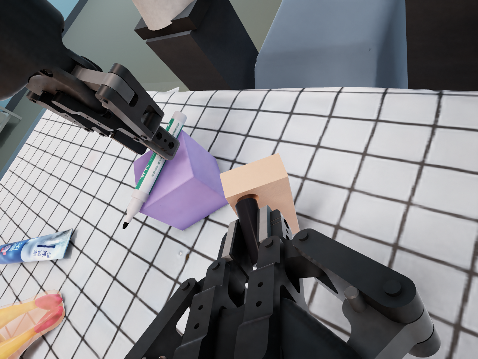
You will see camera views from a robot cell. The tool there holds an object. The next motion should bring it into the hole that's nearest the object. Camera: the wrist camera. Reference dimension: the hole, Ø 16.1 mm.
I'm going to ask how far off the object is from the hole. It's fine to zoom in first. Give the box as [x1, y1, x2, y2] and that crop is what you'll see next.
[170, 140, 280, 250]
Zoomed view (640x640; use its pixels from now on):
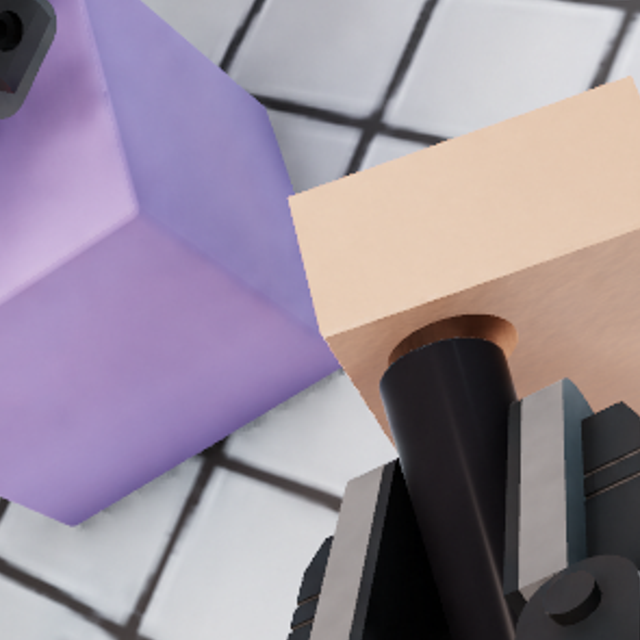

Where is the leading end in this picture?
[441, 371]

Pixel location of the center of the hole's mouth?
[453, 352]

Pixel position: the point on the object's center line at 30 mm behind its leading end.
[513, 614]

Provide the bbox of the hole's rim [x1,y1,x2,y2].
[387, 313, 517, 388]

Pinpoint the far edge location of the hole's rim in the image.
[461, 383]

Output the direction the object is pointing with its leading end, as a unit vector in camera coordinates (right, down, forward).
[-0.24, -0.81, 0.54]

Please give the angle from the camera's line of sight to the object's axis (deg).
62°

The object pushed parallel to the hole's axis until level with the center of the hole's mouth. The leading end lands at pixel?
[430, 333]

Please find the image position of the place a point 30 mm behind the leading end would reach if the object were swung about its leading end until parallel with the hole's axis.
[511, 612]

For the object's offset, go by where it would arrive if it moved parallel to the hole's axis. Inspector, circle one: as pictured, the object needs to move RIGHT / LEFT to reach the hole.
Right

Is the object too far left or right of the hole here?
left

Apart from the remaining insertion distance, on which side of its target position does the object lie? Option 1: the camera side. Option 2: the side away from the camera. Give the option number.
1

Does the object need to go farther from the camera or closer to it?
Farther from the camera, by 6 mm.

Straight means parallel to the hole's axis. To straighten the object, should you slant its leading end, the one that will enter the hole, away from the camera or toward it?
away

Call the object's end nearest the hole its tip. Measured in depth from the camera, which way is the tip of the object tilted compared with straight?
Toward the camera
